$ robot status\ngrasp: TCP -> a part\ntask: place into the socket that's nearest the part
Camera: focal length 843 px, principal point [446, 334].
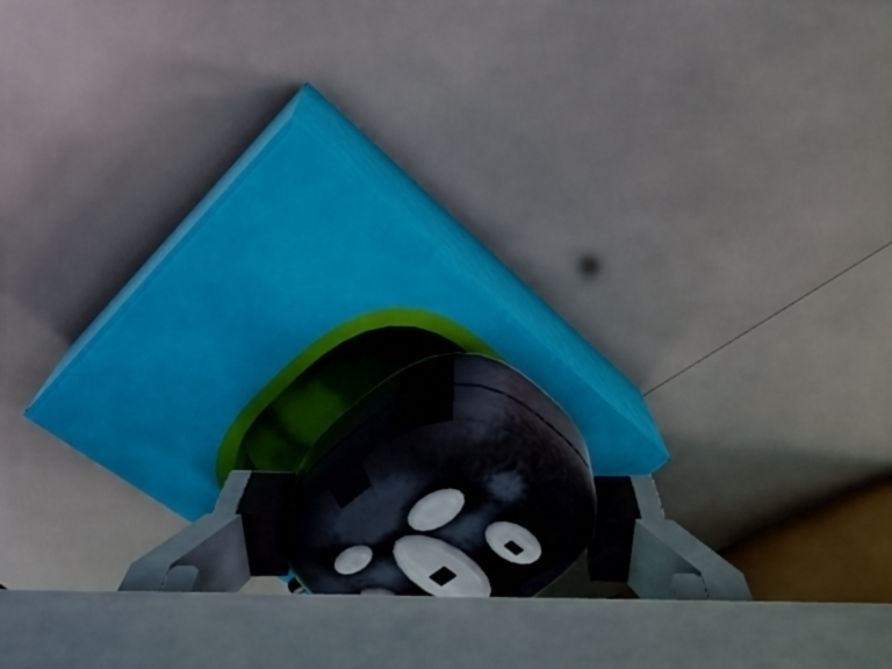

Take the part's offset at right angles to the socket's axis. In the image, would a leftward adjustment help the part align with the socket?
Yes

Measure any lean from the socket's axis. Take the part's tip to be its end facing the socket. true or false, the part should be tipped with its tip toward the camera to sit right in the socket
false

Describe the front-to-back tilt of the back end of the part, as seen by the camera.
Leaning away from the camera

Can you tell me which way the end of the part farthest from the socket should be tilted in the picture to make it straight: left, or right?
Right

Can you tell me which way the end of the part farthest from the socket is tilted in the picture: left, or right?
Left
